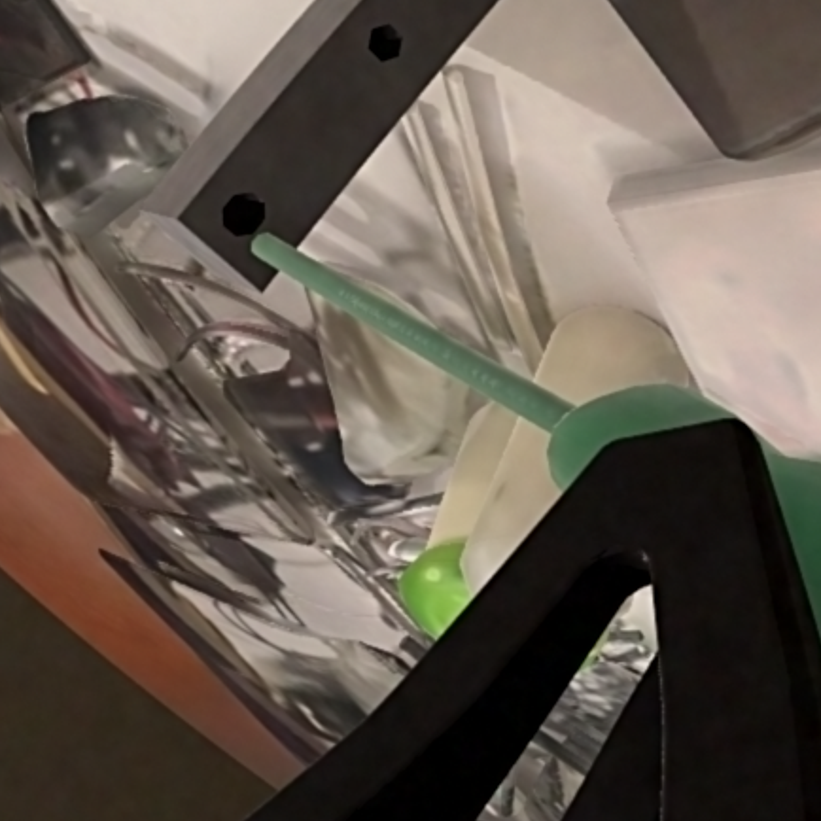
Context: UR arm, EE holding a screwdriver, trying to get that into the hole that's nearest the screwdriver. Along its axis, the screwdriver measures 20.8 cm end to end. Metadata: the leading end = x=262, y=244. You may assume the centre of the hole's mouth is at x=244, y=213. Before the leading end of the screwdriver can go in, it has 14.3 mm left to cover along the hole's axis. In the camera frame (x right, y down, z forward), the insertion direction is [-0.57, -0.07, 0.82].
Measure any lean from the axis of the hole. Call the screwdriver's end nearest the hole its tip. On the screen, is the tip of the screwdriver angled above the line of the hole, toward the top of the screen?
Yes

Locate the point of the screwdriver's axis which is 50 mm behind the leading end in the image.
x=351, y=299

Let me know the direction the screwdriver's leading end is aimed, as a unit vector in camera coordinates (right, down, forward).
[-0.56, -0.18, 0.81]

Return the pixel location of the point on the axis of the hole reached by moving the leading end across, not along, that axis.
x=263, y=217

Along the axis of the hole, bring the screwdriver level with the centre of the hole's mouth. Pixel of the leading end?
x=242, y=239
